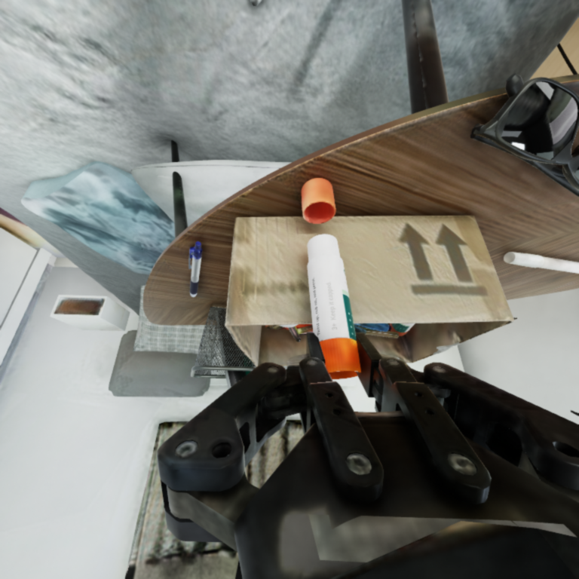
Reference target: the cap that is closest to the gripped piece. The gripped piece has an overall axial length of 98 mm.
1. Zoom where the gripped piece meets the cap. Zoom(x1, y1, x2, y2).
zoom(190, 150, 420, 380)
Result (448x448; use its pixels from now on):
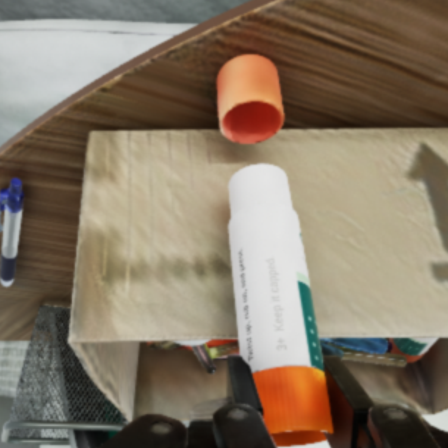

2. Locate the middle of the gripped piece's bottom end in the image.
(257, 183)

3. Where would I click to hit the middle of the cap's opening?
(251, 122)

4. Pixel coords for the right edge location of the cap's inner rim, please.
(281, 118)

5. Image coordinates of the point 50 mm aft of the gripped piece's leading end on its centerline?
(272, 295)

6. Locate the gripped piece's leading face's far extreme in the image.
(259, 201)

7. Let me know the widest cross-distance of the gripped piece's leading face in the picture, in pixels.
59 px

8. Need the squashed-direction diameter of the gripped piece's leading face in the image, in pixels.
37 px

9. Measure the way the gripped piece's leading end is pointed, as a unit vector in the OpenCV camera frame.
[-0.04, -0.87, 0.49]

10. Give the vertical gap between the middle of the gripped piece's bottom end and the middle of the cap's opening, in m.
0.0247 m

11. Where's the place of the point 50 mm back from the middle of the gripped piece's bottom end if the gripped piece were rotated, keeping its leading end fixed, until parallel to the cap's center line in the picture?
(269, 300)

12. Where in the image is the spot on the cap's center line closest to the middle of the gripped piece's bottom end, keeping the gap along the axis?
(256, 172)

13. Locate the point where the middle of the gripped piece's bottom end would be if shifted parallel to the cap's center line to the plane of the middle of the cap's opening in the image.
(252, 135)

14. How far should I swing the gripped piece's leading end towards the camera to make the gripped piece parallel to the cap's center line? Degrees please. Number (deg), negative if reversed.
4

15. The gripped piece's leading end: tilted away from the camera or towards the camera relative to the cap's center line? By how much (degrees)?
Away, 4°

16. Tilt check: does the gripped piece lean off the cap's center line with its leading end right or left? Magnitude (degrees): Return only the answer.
Left, 1°

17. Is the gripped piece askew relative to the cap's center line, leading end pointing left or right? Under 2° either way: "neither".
neither

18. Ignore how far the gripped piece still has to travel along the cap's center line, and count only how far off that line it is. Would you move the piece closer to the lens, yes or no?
Yes

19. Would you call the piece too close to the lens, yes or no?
No

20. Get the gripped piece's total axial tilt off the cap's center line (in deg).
4°
